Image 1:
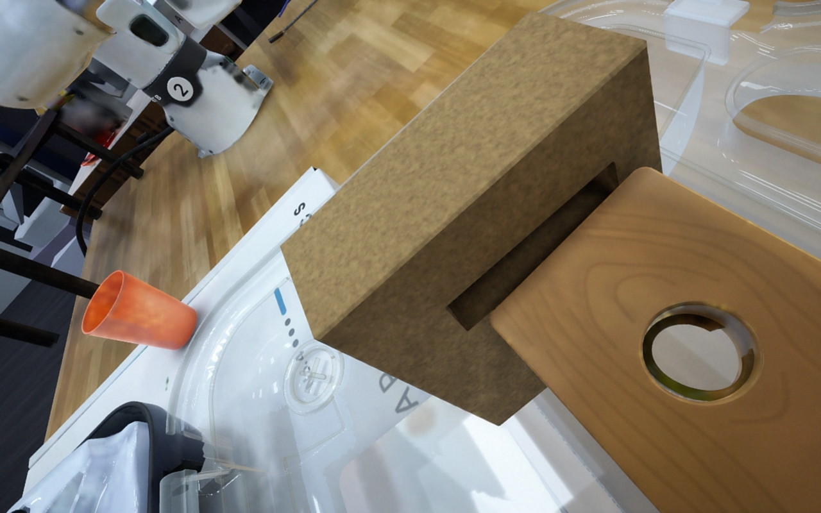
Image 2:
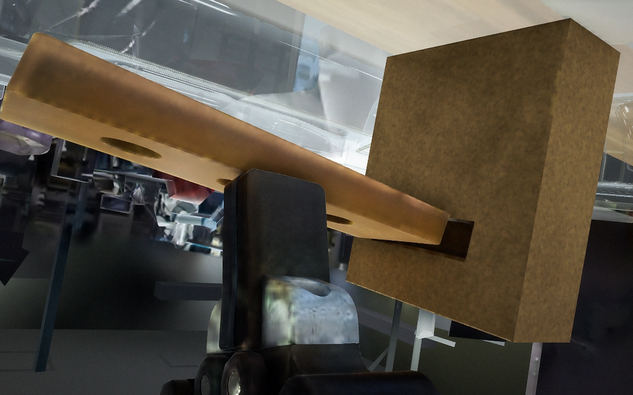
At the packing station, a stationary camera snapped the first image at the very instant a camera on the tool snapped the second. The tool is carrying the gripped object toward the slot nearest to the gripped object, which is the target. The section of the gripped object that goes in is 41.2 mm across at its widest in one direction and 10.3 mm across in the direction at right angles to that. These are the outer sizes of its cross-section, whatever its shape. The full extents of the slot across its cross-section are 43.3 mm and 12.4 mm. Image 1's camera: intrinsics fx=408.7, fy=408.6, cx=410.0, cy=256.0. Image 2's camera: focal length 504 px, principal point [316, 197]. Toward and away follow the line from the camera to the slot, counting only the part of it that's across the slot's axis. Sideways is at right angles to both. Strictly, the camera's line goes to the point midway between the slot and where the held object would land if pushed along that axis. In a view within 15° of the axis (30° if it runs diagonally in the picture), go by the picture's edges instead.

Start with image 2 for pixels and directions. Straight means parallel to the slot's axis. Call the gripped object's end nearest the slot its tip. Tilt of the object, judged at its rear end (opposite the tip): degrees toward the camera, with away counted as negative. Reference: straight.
-3°
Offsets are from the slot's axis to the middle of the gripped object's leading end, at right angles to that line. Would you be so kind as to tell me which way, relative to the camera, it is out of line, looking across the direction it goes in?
Away from the camera
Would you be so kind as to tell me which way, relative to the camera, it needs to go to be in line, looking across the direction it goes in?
Toward the camera
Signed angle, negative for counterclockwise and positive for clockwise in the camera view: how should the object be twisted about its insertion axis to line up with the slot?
5°
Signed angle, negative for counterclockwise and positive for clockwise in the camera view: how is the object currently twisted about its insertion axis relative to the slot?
-5°
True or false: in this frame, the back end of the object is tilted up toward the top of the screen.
True
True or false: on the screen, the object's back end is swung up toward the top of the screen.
True
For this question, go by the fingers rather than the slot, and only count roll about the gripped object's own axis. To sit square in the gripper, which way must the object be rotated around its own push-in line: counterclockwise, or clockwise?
It must be rotated counterclockwise, by 17 degrees.
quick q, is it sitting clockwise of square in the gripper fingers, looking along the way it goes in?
yes
